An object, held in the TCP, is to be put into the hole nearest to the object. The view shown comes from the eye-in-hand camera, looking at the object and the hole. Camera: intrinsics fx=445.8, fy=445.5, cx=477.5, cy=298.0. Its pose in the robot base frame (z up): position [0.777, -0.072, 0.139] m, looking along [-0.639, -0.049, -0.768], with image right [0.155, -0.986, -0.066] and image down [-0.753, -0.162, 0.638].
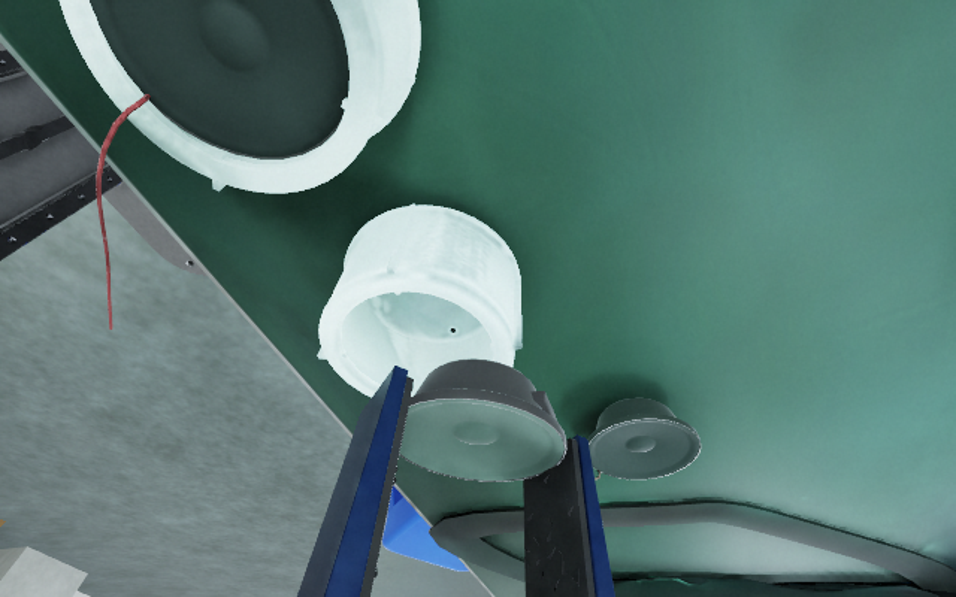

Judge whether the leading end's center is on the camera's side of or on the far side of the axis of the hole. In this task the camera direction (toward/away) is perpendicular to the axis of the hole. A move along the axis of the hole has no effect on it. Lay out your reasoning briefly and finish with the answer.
Leading end at (480, 386), hole at (416, 353)
Gap along the axis ≈ 7.8 mm
Pushed straight in, it lands at (482, 367)
Its miss has a component of 4.7 px away from the camera
Scale that way ≈ 2.08 px/mm
Offset = 4.7 / 2.08 = 2.3 mm
Final answer: far side
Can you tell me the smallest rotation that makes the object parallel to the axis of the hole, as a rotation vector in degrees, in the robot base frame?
[1, 7, 0]
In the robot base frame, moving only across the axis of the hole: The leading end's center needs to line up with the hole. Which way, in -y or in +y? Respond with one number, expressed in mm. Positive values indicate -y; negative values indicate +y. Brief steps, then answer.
Move right ≈ -21.7 mm, along [0.01, -1.00, 0.00]
Move away from the camera ≈ -2.2 mm, along [-1.00, -0.01, 0.00]
y: -21.7 × -1.0 + -2.2 × -0.01 = 21.7 mm
Final answer: -21.7
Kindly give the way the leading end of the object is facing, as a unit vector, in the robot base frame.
[0.12, -0.01, -0.99]
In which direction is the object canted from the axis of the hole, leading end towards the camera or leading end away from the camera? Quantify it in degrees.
towards, 7°
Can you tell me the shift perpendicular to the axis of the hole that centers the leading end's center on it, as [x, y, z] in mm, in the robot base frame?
[2.0, 21.7, 0.0]
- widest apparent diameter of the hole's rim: 157 px
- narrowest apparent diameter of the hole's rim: 106 px
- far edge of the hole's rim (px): (412, 400)
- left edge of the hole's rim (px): (338, 341)
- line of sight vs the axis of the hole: 48°
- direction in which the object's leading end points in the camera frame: [0.10, -0.72, 0.68]
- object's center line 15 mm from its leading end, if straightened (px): (477, 427)
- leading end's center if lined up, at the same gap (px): (411, 371)
